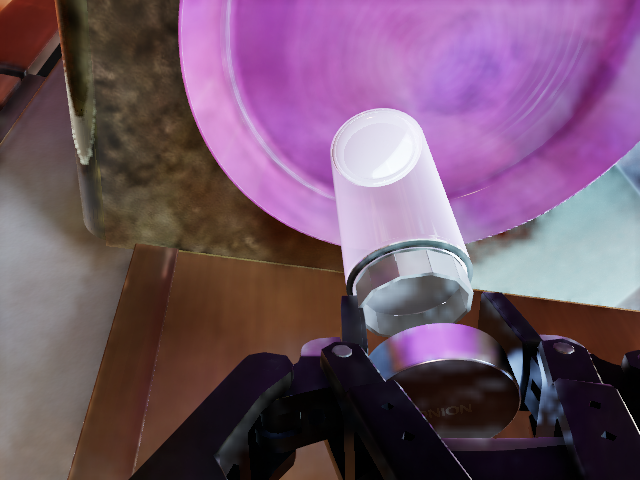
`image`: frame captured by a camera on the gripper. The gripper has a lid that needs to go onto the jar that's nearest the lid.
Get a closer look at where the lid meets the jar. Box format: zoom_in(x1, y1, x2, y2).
zoom_in(320, 240, 560, 480)
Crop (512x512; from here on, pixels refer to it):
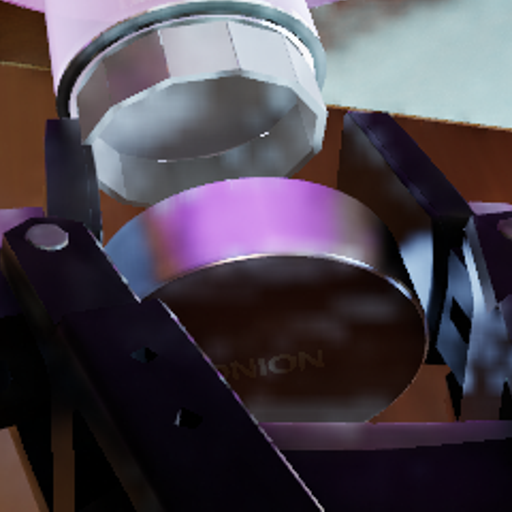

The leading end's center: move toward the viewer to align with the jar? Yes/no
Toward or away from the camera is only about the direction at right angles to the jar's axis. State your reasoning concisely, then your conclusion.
Leading end at (242, 286), jar at (204, 147)
Gap along the axis ≈ 21.1 mm
Pushed straight on, it lands at (211, 161)
Its miss has a component of 15.8 px away from the viewer
Scale that way ≈ 3.57 px/mm
Offset = 15.8 / 3.57 = 4.4 mm
Final answer: Yes

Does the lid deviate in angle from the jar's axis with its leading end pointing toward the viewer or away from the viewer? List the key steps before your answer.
Leading end at (242, 286)
10 mm back along its center line: (256, 347)
If it were straight, that would be at (258, 355)
The difference has a component of 6.6 px toward the viewer
At about 3.03 px/mm, that's 6.6 / 3.03 = 2.2 mm
Its rear end leans asin(2.2 / 10) = 13° that way, so its leading end points away from the viewer
Final answer: Away

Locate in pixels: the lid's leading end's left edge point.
(92, 314)

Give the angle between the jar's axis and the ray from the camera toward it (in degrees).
57

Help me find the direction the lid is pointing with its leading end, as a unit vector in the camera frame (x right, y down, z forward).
[0.00, -0.57, 0.82]
